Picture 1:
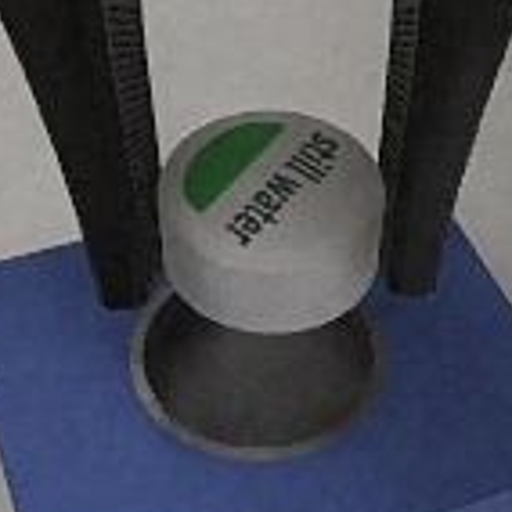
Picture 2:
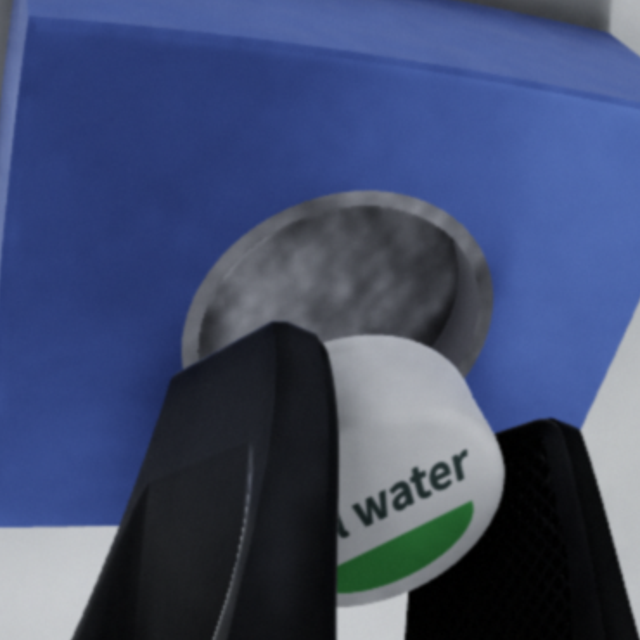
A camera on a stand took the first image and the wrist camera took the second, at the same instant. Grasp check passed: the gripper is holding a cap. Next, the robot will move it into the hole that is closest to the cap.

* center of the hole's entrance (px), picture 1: (259, 350)
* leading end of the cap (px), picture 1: (271, 249)
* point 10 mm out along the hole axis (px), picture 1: (258, 308)
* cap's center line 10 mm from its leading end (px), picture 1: (271, 195)
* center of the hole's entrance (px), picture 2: (342, 334)
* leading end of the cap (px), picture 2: (345, 445)
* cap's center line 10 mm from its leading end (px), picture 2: (371, 504)
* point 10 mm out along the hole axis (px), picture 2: (365, 382)
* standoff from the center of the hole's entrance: 16.7 mm
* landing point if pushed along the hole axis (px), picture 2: (308, 360)
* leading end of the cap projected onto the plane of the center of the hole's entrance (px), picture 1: (270, 325)
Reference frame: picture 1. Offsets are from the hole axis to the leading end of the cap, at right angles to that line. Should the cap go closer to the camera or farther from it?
Closer
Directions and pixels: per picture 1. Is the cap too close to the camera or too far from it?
Too far
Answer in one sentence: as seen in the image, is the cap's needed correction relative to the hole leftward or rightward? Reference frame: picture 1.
Its needed correction is leftward.
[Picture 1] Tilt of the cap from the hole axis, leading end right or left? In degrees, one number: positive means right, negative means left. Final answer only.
0
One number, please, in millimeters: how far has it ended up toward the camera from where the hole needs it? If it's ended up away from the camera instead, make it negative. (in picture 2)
-1.6 mm
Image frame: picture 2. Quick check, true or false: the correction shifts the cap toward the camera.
True
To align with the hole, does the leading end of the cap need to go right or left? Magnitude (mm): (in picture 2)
right, 5.3 mm
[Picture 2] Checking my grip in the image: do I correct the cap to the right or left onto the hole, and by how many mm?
Right, 5.3 mm
